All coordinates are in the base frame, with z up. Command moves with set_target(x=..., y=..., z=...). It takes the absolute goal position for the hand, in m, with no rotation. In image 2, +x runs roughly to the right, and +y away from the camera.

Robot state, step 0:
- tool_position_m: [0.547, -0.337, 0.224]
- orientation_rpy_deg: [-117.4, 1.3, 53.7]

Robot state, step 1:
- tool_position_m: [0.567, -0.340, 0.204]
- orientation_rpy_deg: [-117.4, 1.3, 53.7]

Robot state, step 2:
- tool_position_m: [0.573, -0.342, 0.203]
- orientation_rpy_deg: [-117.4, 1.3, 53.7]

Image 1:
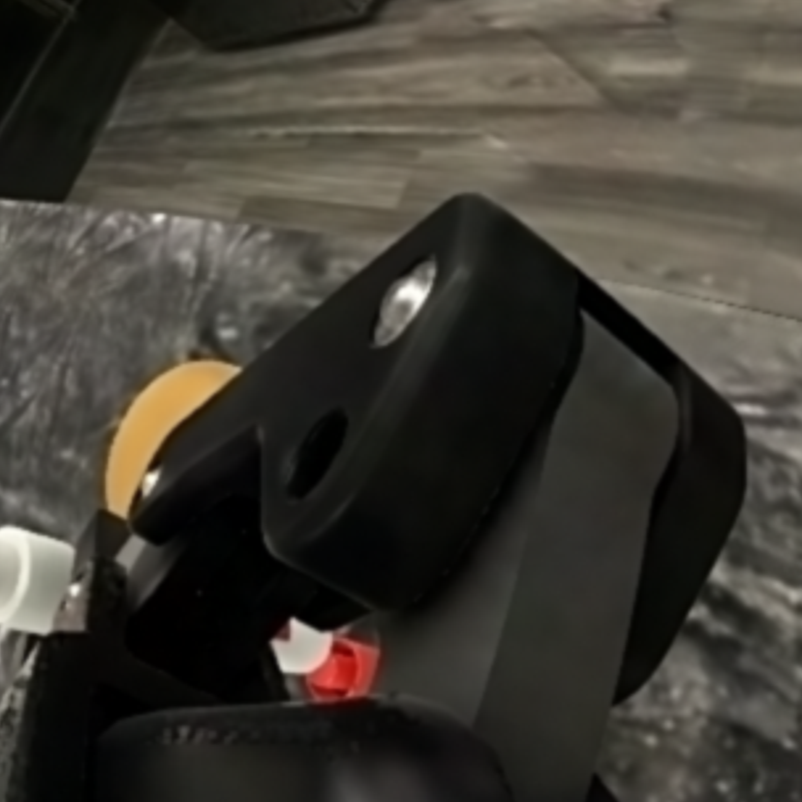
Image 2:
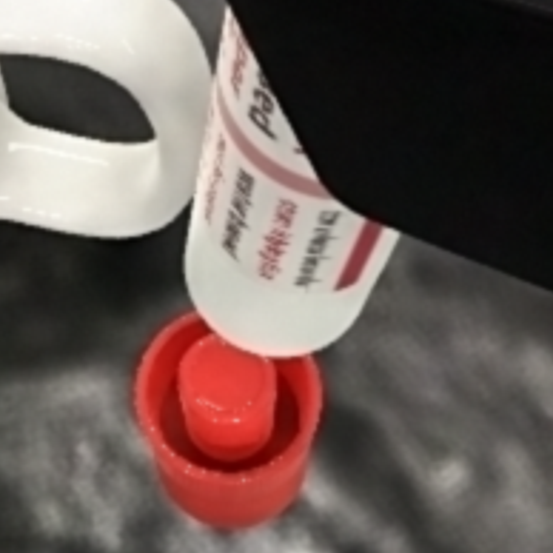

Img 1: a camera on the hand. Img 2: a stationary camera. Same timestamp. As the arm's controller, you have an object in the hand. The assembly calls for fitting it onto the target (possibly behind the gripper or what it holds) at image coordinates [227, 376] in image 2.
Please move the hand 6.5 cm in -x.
set_target(x=0.508, y=-0.342, z=0.203)
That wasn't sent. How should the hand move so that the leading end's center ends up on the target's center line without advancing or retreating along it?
set_target(x=0.568, y=-0.348, z=0.203)
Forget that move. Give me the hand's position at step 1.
[0.567, -0.340, 0.204]
